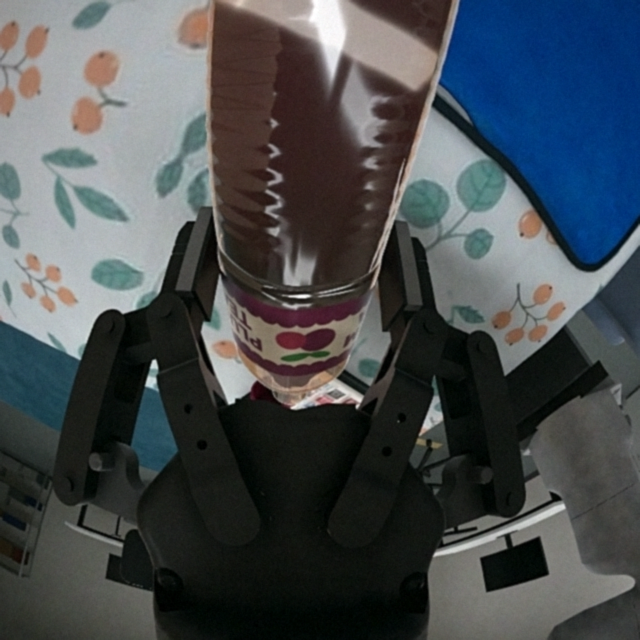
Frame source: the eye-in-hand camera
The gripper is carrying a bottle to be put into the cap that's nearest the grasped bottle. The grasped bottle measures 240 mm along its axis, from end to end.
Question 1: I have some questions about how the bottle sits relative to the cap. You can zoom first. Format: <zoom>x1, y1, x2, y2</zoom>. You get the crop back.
<zoom>180, 250, 370, 440</zoom>
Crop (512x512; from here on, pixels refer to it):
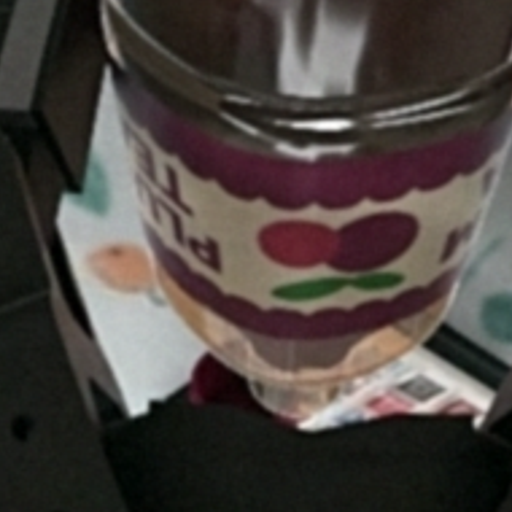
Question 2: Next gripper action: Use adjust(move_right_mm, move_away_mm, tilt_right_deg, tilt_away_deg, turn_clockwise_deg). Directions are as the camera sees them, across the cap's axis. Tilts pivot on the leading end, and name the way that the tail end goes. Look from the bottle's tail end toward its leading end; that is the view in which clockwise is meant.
adjust(-13.6, 4.0, 1, 12, 0)
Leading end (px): (297, 372)
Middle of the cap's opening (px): (245, 382)
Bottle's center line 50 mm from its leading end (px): (304, 271)
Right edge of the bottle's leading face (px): (345, 374)
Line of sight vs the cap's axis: 36 degrees
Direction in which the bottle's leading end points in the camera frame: [-0.11, 0.61, 0.78]
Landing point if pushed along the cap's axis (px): (295, 396)
